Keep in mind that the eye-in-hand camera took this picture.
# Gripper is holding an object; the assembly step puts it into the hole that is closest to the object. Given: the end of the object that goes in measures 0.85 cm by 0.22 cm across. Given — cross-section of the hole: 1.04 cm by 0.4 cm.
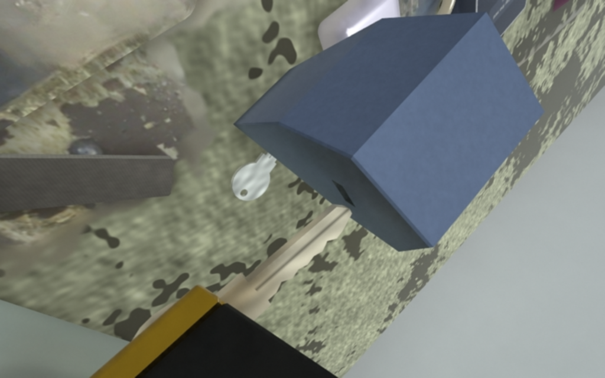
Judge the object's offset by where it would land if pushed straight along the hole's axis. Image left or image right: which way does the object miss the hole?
Image right
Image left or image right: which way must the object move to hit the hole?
Image left
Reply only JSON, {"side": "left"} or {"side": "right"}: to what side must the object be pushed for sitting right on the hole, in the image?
{"side": "left"}
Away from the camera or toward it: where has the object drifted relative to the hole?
Toward it
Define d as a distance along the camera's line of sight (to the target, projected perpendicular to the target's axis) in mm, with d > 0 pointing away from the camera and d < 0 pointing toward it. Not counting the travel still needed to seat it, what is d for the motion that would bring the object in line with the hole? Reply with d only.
5.5
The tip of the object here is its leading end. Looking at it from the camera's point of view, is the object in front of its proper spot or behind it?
front
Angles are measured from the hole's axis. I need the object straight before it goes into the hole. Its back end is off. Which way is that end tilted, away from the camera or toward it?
Toward the camera.
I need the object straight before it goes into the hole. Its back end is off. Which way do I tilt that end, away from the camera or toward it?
Away from the camera.
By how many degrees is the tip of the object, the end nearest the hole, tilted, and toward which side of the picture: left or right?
6° to the right
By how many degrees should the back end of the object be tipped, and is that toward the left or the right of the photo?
6°, toward the right.
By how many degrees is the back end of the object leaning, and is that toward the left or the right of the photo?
6°, toward the left.
